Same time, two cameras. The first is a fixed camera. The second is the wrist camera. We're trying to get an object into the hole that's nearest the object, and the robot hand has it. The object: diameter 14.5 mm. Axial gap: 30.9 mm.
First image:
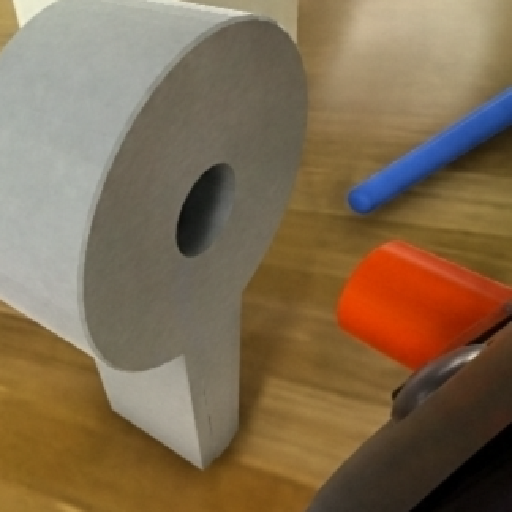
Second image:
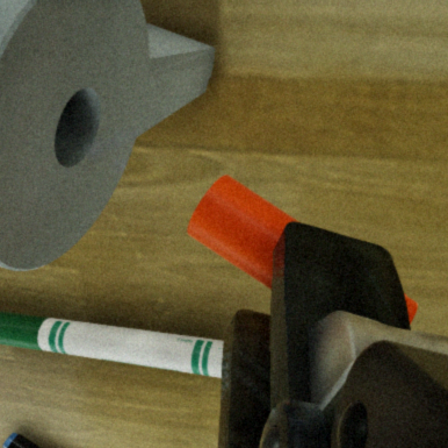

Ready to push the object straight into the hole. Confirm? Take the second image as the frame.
No. Swing the object's rear end 13 degrees up in the image, pivoting on its leading end. Move the object 5 mm up in the image. Then push it straight in.
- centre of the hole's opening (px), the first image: (207, 211)
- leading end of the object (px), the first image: (372, 287)
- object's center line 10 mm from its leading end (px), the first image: (441, 321)
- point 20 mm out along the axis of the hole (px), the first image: (316, 254)
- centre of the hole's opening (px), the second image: (78, 128)
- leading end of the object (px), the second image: (207, 204)
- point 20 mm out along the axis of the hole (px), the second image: (168, 161)
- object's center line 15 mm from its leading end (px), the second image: (269, 245)
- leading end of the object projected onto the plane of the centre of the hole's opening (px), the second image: (69, 152)
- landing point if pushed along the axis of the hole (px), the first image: (189, 214)
